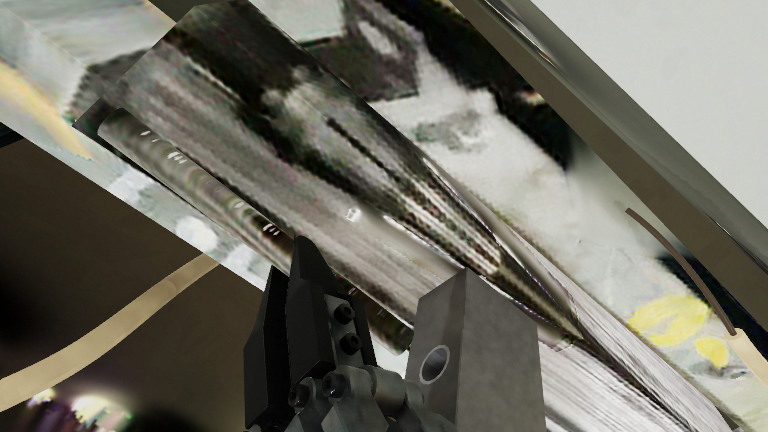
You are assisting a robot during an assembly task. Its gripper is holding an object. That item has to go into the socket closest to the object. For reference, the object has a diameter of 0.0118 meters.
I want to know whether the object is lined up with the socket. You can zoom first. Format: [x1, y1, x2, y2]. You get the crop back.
[330, 282, 480, 432]
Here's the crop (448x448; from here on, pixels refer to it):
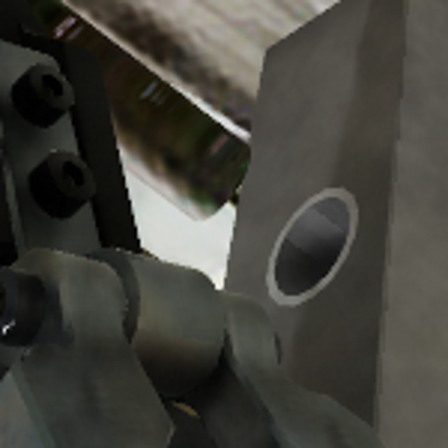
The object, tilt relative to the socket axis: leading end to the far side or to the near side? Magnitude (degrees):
near side, 3°
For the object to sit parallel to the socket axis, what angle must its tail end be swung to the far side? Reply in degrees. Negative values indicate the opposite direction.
-3
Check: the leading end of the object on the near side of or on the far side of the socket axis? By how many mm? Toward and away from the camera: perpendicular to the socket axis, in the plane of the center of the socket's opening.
near side, 3.1 mm
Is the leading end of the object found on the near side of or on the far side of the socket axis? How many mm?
near side, 3.1 mm
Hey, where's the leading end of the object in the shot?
(219, 181)
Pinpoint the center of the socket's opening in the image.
(311, 245)
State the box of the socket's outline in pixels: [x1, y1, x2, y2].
[273, 196, 350, 295]
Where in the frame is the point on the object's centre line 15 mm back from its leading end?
(131, 114)
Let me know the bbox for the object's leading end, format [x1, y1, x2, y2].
[189, 141, 251, 222]
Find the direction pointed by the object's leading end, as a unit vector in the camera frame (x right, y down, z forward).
[0.76, 0.62, 0.20]
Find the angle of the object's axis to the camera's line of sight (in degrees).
67°
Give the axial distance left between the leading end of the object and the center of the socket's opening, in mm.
18.0 mm
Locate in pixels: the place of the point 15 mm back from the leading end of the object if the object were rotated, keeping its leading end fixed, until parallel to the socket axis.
(131, 118)
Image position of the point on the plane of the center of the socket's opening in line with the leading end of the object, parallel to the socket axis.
(320, 253)
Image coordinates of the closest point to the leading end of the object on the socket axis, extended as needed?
(211, 174)
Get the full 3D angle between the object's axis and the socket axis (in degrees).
4°
